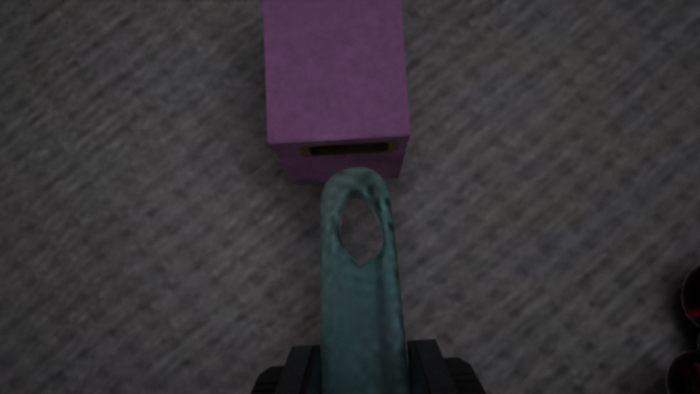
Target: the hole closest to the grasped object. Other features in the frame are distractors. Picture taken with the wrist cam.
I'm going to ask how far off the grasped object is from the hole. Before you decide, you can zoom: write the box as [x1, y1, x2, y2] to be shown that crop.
[170, 44, 520, 394]
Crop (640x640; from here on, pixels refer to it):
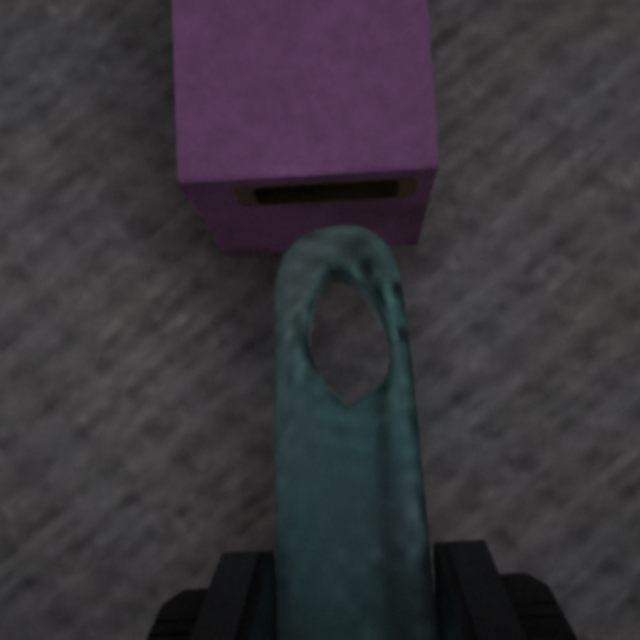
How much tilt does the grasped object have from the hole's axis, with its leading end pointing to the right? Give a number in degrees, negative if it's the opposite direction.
0.0
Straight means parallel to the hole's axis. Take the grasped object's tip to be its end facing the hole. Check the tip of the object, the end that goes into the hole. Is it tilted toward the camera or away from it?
Away from it
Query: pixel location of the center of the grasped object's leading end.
(337, 231)
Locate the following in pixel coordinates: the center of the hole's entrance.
(326, 192)
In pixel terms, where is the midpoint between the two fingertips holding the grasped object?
(357, 636)
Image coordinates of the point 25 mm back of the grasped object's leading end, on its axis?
(346, 395)
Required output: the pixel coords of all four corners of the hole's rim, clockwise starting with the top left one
(251, 188), (400, 179), (397, 196), (257, 204)
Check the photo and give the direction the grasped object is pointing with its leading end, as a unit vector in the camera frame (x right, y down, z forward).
[-0.05, -0.96, 0.26]
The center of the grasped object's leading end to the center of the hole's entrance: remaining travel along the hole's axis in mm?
5.5 mm
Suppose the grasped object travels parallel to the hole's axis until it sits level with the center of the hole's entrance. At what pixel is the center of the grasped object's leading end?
(335, 196)
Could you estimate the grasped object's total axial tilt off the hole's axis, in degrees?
5.4
